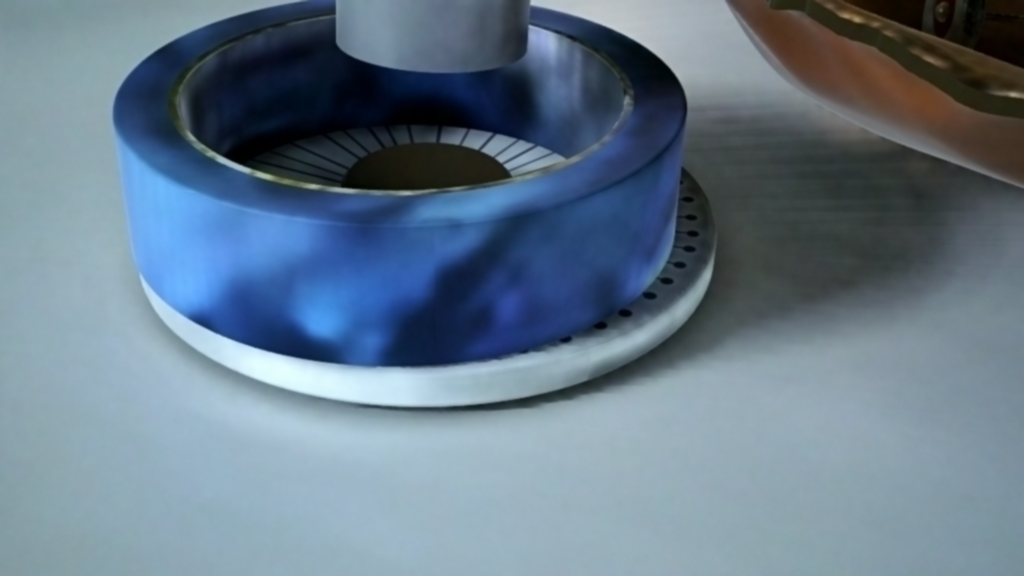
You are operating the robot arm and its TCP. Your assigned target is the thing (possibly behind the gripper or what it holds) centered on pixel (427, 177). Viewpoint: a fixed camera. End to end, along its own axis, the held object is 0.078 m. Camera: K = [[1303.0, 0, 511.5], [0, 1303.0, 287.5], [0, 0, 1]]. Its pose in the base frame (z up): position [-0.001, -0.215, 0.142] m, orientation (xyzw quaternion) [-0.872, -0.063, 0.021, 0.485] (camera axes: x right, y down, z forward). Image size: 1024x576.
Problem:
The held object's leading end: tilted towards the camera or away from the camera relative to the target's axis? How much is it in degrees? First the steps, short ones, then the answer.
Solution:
If it were straight, the held object would be seen about 69° from end-on
It's seen about 73° from end-on
Its upper end leans 73 - 69 = 4° away from the camera, so its leading end points towards the camera
Answer: towards, 4°
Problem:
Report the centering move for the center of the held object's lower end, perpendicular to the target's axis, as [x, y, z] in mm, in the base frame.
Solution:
[-0.2, -4.2, 0.0]
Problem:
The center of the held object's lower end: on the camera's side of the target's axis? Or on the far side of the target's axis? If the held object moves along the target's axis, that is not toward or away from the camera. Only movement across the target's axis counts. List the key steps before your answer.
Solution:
Leading end at (432, 42), target at (427, 177)
Gap along the axis ≈ 22.7 mm
Pushed straight on, it lands at (433, 166)
Its miss has a component of 10.7 px away from the camera
Scale that way ≈ 2.63 px/mm
Offset = 10.7 / 2.63 = 4.1 mm
Answer: far side
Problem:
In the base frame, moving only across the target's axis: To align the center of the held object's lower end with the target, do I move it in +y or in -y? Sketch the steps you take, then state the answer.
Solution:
Move right ≈ -1.0 mm, along [0.98, 0.19, 0.00]
Move away from the camera ≈ -4.1 mm, along [-0.19, 0.98, 0.00]
y: -1.0 × 0.19 + -4.1 × 0.98 = -4.2 mm
Answer: -y
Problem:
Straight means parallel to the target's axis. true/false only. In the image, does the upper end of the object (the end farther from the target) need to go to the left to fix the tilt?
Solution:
true
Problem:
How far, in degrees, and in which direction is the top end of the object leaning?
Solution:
3° to the right
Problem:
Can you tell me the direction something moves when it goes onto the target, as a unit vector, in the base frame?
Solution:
[0.00, 0.00, -1.00]
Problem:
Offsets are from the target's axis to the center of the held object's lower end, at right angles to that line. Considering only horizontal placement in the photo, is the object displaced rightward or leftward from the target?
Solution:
It's displaced rightward.
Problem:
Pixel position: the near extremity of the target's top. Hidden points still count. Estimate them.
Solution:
(428, 219)
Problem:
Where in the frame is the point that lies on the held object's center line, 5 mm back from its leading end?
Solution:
(433, 13)
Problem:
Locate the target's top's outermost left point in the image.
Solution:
(340, 178)
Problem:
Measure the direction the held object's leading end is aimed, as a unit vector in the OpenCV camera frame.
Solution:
[-0.06, 0.89, 0.45]
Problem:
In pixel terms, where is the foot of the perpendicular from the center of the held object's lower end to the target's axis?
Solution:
(426, 52)
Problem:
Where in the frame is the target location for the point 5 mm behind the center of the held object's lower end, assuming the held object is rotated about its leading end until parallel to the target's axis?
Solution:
(431, 13)
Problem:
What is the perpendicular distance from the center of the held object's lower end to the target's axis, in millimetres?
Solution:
4.2 mm
